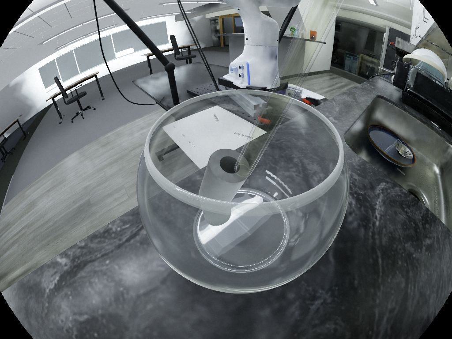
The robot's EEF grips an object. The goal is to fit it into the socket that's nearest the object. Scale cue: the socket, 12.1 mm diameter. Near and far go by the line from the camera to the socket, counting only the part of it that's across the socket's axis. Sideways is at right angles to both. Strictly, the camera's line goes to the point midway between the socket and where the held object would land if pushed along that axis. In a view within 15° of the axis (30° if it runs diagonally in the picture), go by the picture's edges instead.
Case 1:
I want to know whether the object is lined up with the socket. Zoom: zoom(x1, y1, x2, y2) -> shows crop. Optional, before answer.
zoom(180, 110, 280, 210)
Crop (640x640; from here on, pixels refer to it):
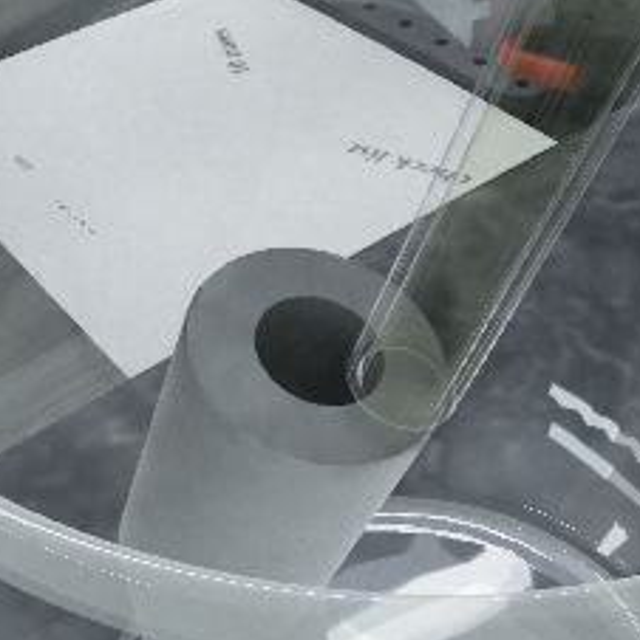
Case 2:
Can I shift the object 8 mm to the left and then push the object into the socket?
Yes. It's already straight, so go ahead.
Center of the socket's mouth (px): (320, 349)
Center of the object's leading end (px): (401, 384)
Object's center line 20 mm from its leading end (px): (485, 226)
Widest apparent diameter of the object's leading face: 116 px
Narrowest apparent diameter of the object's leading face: 85 px
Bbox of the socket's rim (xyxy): [254, 296, 385, 406]
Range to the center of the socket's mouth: 10.1 cm
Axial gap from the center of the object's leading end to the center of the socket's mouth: 1 mm
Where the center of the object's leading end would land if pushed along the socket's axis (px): (397, 391)
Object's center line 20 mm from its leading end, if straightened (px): (491, 233)
